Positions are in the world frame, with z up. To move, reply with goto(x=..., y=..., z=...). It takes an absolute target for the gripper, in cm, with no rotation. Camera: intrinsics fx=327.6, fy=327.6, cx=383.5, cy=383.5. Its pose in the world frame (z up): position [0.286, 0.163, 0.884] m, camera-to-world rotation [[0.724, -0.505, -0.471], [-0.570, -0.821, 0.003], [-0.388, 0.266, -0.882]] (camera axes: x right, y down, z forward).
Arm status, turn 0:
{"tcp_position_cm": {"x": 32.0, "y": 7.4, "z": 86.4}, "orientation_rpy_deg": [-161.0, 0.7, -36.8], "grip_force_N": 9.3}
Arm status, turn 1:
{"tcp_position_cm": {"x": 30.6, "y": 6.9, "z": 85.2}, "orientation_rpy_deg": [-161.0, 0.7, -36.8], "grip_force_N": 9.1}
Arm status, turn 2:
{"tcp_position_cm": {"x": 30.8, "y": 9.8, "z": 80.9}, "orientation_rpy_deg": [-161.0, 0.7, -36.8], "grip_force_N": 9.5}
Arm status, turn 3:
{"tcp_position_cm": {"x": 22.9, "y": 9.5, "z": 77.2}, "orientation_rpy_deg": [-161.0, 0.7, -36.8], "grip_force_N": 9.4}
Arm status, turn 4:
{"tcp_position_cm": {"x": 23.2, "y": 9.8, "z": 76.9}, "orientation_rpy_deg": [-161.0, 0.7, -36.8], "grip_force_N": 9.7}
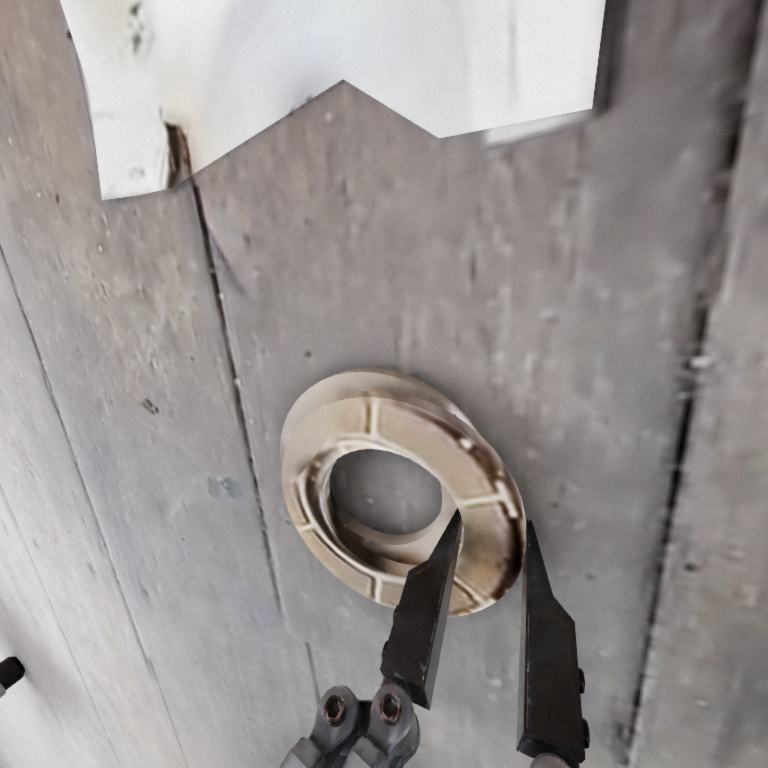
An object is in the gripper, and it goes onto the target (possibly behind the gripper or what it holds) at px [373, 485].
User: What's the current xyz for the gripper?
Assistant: {"x": 23.2, "y": 9.8, "z": 76.9}

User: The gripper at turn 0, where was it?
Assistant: {"x": 32.0, "y": 7.4, "z": 86.4}

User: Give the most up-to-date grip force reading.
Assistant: 9.7 N
